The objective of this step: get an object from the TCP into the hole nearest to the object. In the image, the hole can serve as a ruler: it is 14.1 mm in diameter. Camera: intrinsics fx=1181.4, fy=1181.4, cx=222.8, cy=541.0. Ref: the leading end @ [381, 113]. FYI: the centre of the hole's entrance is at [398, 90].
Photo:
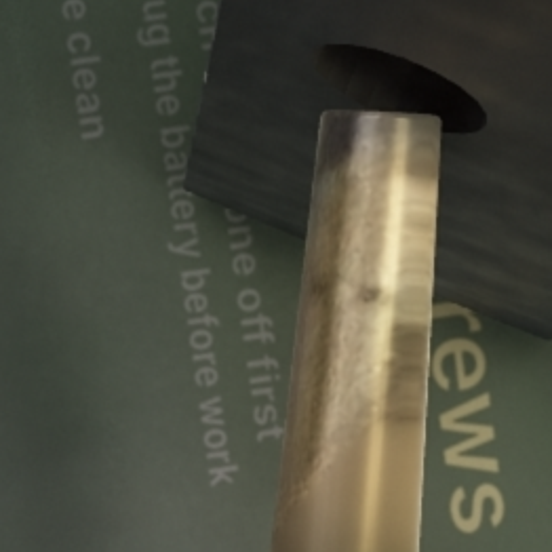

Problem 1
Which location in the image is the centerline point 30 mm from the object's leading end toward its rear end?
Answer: [349, 494]

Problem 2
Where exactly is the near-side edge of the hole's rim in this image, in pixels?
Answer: [410, 60]

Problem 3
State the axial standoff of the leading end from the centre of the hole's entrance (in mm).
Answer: 2.0 mm

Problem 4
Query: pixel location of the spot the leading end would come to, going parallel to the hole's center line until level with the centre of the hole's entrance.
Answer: [391, 87]

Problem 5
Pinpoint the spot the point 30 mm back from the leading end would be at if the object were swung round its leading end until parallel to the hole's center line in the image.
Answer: [234, 483]

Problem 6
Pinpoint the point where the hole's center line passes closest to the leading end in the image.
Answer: [388, 116]

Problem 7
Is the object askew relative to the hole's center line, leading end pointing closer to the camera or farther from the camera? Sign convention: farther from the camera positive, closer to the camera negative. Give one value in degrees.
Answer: -15

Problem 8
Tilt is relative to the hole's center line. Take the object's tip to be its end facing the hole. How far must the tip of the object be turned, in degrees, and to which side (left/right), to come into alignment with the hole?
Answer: 18 degrees, right

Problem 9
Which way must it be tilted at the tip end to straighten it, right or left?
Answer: right

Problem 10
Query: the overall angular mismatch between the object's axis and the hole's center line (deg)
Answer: 23°
